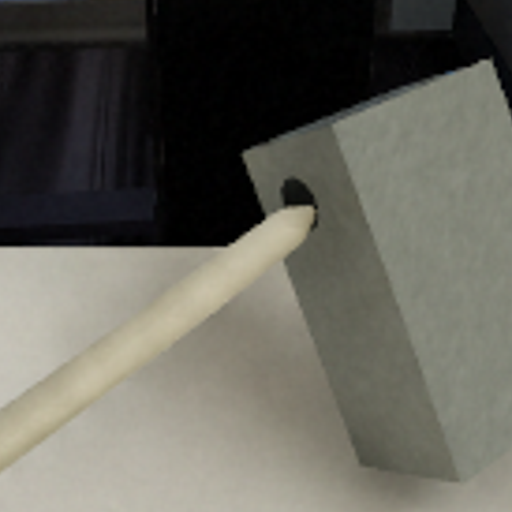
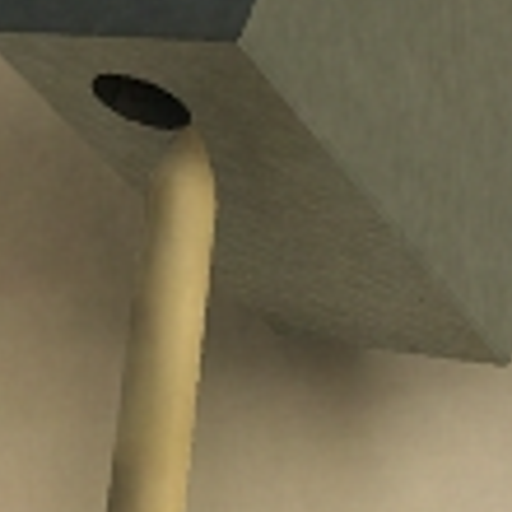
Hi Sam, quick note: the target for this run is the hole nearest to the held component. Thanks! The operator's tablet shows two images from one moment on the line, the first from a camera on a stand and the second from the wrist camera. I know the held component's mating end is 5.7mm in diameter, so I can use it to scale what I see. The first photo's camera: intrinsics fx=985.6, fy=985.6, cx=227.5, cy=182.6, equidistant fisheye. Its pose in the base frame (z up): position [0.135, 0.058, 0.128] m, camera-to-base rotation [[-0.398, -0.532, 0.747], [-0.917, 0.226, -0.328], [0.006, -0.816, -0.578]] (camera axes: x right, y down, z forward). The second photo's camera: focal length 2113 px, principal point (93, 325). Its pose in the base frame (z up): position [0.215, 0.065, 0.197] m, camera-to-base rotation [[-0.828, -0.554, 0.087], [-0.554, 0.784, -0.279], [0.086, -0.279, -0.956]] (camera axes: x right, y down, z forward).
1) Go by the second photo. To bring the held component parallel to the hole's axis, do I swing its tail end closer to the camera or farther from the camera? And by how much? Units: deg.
farther, 2°
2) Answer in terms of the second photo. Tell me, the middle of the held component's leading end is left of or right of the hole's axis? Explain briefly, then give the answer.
Leading end at (187, 132), hole at (140, 102)
Gap along the axis ≈ 1.9 mm
Pushed straight in, it lands at (196, 112)
Its miss has a component of 54.8 px right
Scale that way ≈ 12.68 px/mm
Offset = 54.8 / 12.68 = 4.3 mm
Answer: right
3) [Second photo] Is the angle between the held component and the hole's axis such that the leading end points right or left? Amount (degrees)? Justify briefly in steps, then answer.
Leading end at (187, 132)
20 mm back along its center line: (160, 375)
If it were straight, that would be at (97, 361)
The difference has a component of 62.8 px right
At about 13.29 px/mm, that's 62.8 / 13.29 = 4.7 mm
Its tail end leans asin(4.7 / 20) = 14° that way, so its leading end points left
Answer: left, 14°
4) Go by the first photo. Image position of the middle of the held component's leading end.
(310, 212)
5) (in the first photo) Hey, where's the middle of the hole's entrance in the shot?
(299, 204)
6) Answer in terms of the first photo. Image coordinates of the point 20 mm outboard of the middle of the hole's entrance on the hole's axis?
(187, 255)
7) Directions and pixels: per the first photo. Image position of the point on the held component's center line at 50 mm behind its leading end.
(45, 407)
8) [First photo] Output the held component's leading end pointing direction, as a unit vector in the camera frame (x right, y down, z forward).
[0.64, -0.42, 0.65]
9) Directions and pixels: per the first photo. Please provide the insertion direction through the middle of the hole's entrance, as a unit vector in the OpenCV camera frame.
[0.80, -0.34, 0.49]
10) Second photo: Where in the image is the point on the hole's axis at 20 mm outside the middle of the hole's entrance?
(50, 326)
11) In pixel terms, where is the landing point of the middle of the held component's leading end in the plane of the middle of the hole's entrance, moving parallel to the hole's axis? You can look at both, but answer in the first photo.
(320, 207)
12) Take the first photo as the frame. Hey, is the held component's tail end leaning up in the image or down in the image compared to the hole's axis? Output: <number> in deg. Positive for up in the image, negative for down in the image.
-9
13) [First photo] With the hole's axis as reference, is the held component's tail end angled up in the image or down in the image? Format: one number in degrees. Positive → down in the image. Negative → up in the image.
9
